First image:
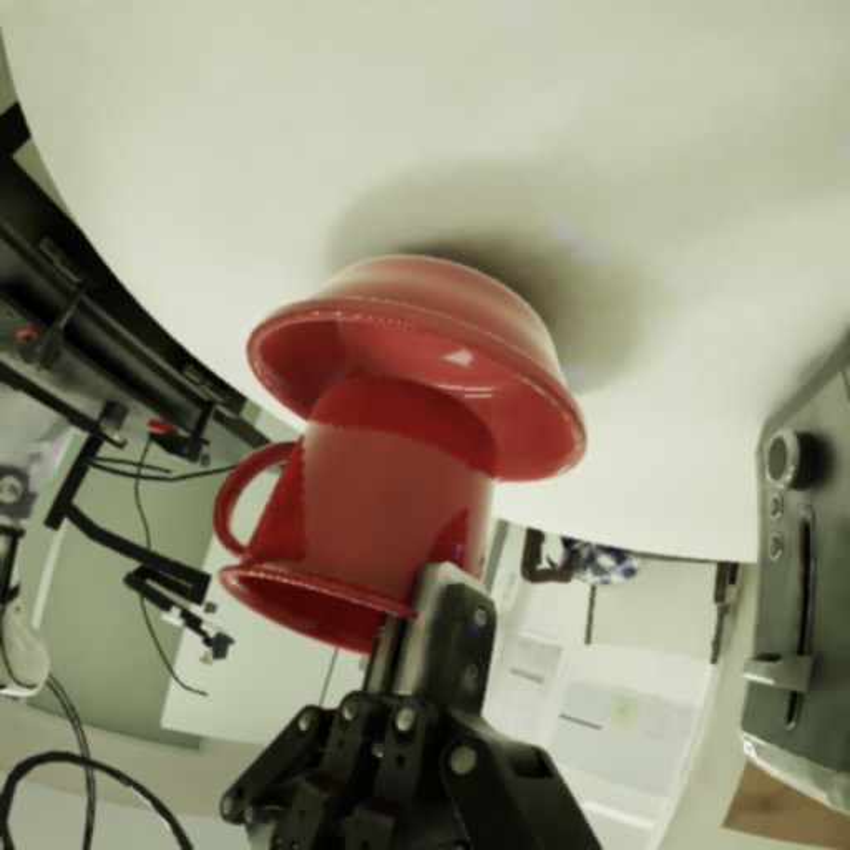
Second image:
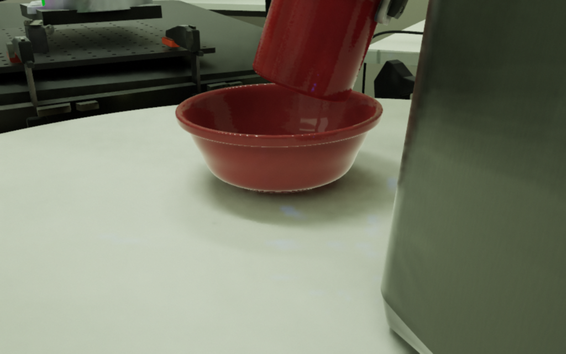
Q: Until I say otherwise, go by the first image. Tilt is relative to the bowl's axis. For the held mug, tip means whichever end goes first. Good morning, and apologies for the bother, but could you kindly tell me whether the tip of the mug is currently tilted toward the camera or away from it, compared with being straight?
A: Away
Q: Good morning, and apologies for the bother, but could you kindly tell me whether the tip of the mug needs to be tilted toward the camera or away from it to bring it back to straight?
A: Toward
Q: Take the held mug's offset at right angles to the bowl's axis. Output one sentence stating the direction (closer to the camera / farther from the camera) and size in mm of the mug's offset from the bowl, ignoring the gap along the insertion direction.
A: The mug is 16.4 mm closer to the camera.
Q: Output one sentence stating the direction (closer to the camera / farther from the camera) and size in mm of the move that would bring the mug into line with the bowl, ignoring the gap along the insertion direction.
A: Move it 16.4 mm farther from the camera.
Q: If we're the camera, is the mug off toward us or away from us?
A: toward us
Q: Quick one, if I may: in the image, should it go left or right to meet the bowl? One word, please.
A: left
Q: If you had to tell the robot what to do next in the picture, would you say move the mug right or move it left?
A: I'd say move it left.
